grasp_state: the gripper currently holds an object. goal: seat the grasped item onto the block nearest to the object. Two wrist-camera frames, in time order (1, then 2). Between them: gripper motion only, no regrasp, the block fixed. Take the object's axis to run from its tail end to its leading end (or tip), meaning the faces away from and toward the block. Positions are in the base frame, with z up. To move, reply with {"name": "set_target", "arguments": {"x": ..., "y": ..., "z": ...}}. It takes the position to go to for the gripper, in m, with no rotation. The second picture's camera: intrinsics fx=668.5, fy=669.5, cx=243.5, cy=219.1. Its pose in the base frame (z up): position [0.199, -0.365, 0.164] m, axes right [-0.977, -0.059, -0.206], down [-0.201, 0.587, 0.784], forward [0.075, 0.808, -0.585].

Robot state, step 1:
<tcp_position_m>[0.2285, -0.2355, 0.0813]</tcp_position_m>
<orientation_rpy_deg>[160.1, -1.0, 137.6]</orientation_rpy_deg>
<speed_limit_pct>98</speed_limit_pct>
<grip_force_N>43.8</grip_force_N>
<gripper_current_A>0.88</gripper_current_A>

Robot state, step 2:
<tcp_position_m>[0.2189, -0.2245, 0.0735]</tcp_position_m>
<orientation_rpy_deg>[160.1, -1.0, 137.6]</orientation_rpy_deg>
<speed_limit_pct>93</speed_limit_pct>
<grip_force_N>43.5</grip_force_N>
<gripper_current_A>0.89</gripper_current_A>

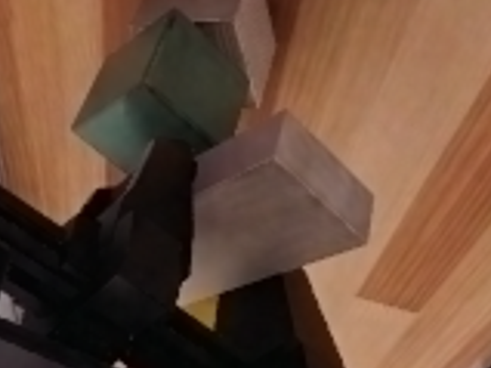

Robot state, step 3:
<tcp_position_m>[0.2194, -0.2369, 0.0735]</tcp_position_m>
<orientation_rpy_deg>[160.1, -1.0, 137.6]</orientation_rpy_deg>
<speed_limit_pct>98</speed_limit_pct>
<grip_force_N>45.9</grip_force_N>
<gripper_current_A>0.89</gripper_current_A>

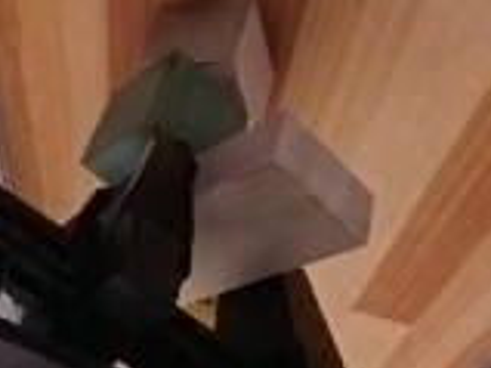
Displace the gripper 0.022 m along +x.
{"name": "set_target", "arguments": {"x": 0.2414, "y": -0.2369, "z": 0.0735}}
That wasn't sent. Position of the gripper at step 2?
[0.2189, -0.2245, 0.0735]
